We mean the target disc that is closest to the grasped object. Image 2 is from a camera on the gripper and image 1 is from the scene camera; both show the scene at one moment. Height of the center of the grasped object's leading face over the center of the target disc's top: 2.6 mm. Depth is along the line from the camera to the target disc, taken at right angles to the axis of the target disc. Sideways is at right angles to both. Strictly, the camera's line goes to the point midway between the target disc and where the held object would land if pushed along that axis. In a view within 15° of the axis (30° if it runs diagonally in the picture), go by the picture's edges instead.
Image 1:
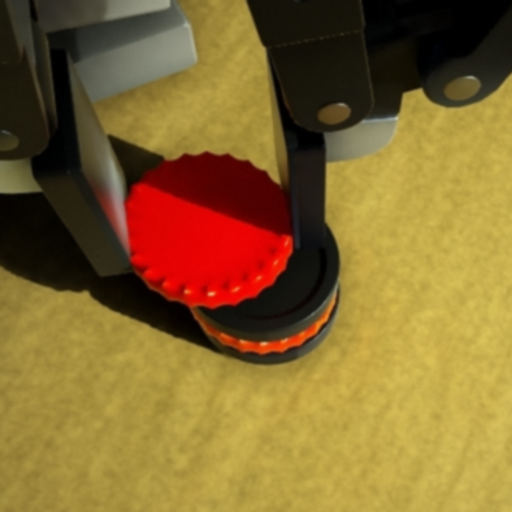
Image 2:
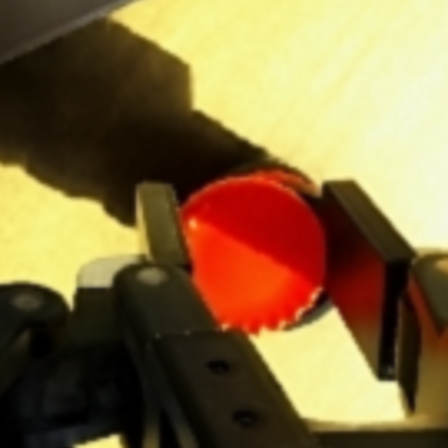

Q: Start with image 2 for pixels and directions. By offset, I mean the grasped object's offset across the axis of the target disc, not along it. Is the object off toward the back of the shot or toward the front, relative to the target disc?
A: Toward the front
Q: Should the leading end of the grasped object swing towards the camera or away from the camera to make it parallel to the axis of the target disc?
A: towards
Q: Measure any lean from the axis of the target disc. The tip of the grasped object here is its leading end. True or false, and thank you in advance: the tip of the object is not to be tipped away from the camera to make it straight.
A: True
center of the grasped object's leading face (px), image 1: (211, 237)
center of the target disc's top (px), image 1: (260, 258)
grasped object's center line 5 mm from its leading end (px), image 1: (208, 223)
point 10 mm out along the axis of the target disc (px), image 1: (258, 235)
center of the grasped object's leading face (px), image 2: (242, 250)
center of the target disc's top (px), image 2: (280, 264)
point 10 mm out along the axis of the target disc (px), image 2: (293, 287)
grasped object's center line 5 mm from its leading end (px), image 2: (246, 260)
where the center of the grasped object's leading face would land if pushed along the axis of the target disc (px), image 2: (239, 245)
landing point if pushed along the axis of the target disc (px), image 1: (213, 243)
